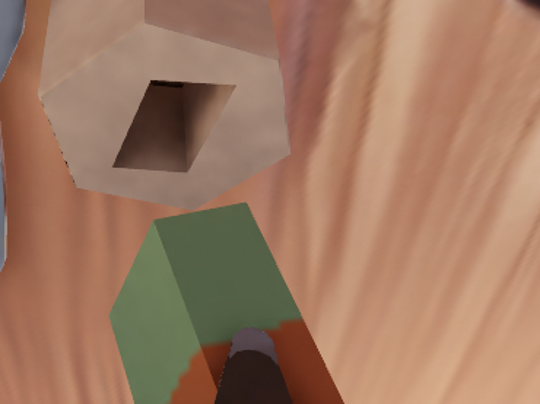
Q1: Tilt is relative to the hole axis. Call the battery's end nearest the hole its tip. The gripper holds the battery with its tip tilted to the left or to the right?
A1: The tip is tilted to the left.
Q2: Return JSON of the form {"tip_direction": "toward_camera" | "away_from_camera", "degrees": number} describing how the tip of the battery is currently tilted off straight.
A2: {"tip_direction": "toward_camera", "degrees": 2}
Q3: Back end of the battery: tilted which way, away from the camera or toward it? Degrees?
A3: Away from the camera, 2°
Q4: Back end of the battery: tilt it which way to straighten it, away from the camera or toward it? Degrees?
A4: Toward the camera, 2°
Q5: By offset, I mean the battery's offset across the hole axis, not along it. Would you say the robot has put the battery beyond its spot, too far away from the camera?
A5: No
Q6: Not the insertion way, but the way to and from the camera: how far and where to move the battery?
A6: 1.9 mm farther from the camera
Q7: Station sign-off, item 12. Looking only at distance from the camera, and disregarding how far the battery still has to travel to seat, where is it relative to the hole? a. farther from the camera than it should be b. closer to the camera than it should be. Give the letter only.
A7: b
